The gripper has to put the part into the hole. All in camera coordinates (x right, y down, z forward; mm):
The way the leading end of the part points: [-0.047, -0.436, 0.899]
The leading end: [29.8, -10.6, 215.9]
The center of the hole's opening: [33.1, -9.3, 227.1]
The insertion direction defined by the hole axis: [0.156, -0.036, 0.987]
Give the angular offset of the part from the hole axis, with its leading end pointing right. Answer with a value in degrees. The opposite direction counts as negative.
-10.9
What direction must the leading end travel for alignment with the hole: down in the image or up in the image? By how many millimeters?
down, 1.7 mm
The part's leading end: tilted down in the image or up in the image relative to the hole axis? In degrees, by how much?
up, 23.7 degrees
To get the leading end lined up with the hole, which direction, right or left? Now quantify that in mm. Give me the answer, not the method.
right, 1.5 mm
